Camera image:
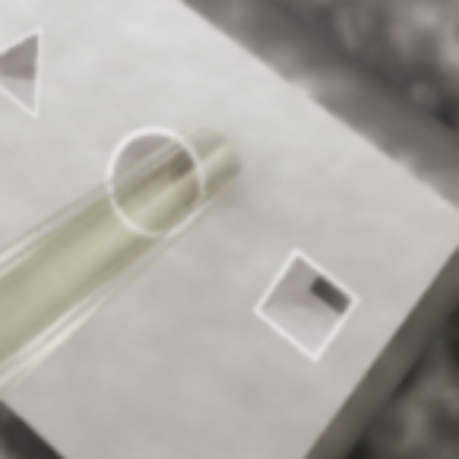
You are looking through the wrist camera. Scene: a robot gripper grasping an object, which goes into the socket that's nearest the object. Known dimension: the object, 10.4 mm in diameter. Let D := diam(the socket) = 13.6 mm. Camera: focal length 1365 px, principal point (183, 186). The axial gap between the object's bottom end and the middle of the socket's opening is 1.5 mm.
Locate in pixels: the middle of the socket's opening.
(154, 182)

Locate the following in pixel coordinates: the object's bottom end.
(203, 164)

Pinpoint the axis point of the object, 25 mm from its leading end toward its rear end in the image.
(146, 207)

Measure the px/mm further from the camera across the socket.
6.3

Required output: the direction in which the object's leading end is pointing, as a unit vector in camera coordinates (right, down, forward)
[0.28, -0.22, 0.93]

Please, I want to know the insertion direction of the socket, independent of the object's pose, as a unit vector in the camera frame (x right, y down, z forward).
[0.45, -0.09, 0.89]

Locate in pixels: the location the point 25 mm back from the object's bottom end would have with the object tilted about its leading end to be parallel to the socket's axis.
(110, 180)

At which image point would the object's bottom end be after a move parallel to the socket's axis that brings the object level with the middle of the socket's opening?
(207, 163)

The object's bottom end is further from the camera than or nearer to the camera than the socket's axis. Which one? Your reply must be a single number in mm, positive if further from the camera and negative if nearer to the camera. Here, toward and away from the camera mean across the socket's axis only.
-9

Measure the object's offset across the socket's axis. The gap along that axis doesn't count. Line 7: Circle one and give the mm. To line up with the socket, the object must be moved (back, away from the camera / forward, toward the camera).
Back, away from the camera, 9 mm

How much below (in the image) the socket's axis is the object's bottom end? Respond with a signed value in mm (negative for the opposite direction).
-1

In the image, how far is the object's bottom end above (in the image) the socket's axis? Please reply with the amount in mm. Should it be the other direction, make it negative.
1

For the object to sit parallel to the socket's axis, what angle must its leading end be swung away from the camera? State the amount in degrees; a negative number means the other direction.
-9

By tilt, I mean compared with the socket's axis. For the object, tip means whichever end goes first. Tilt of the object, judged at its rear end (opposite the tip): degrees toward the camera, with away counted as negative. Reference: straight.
9°

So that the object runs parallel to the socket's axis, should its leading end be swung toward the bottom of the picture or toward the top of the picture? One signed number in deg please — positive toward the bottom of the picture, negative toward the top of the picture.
9

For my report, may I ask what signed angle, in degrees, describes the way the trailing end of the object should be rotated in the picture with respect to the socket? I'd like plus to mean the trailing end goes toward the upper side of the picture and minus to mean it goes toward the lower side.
+9°
